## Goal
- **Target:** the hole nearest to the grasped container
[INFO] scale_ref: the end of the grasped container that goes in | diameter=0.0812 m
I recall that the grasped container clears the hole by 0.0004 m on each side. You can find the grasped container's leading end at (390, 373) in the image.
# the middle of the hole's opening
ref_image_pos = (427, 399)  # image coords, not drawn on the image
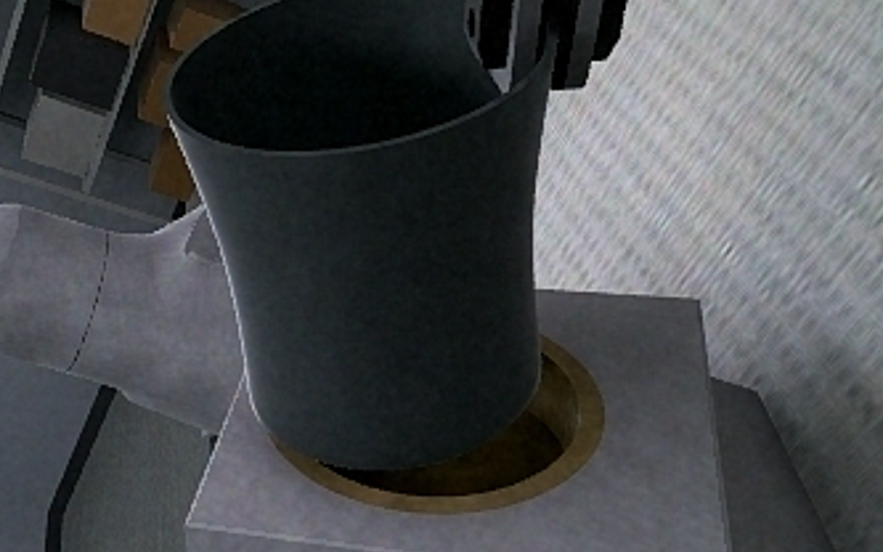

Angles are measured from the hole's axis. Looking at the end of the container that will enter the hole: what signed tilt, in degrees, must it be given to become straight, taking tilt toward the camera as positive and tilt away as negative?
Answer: 4°
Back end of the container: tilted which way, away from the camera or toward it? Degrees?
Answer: Toward the camera, 4°
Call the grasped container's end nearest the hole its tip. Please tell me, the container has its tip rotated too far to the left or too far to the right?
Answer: Too far to the right.
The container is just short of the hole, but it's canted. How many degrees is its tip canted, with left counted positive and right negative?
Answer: -6°
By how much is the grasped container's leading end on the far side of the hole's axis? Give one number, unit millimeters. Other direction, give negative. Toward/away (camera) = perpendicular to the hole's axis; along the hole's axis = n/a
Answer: 1
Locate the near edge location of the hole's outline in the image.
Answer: (425, 496)
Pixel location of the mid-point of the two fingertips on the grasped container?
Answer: (537, 47)
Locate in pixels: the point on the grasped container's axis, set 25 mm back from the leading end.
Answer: (382, 303)
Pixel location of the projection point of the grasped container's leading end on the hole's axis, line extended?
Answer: (428, 376)
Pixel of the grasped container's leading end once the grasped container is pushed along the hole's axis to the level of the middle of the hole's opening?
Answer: (390, 395)
